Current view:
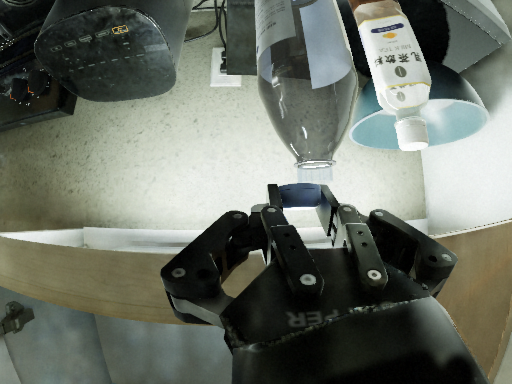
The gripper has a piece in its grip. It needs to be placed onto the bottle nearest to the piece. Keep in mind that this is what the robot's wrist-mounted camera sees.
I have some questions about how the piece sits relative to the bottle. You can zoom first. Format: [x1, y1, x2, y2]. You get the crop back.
[240, 120, 370, 250]
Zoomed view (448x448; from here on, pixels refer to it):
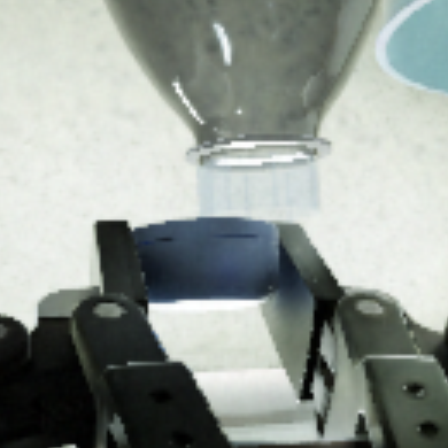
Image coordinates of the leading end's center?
(200, 232)
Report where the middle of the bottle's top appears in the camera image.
(261, 217)
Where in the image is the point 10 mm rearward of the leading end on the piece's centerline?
(202, 280)
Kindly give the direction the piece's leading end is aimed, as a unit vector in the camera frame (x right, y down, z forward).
[-0.02, -0.99, 0.17]
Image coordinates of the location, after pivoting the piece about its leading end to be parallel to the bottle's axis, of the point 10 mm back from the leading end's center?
(201, 280)
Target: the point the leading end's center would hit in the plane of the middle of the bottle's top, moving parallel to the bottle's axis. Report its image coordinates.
(199, 216)
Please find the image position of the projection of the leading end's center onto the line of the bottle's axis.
(262, 232)
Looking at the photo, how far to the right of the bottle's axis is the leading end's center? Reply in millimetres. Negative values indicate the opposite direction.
-13
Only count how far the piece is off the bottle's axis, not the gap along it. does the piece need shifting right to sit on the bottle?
yes
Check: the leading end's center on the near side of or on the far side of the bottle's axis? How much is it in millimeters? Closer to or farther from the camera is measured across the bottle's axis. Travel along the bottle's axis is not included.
Unclear from this view: somewhere between 20 mm to the near side and 4 mm to the far side. I'd look again from closer, or from another side.
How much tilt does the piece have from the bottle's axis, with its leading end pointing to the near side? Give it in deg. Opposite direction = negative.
-4
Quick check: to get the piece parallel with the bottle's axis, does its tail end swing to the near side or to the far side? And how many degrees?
4° to the far side
